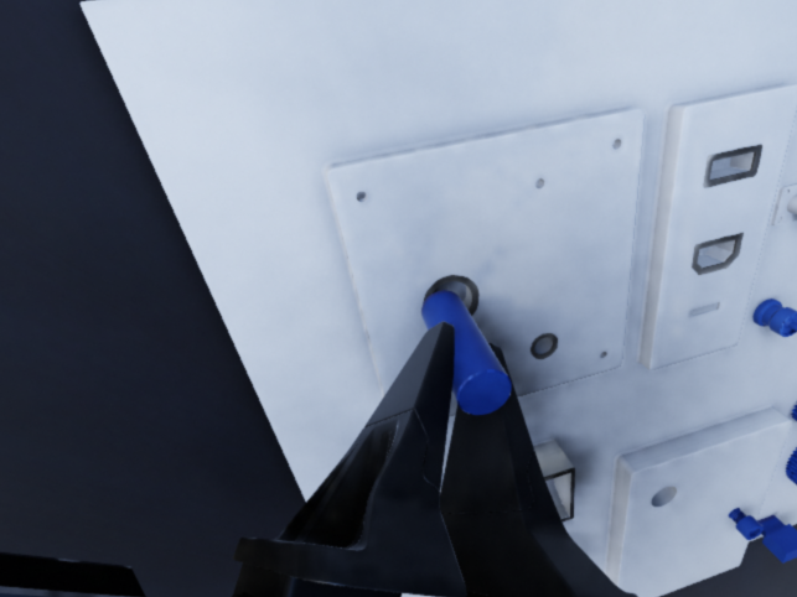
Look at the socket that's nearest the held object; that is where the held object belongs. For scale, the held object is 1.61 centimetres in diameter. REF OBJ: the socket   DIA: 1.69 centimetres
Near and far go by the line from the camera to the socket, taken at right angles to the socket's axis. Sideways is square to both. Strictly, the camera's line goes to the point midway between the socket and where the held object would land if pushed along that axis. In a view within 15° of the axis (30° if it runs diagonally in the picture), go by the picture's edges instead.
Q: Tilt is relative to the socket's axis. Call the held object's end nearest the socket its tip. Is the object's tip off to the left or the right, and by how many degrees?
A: The right, 2°
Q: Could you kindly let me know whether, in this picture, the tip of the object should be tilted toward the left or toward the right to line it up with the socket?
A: The tip should be tilted toward the left.
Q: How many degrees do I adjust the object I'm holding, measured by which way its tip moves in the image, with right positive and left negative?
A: -2°
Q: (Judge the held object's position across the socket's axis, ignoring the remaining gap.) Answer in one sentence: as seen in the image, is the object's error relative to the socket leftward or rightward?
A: Its error is leftward.
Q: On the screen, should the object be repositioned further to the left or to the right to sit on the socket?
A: It should be repositioned further to the right.
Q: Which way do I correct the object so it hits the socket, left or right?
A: right
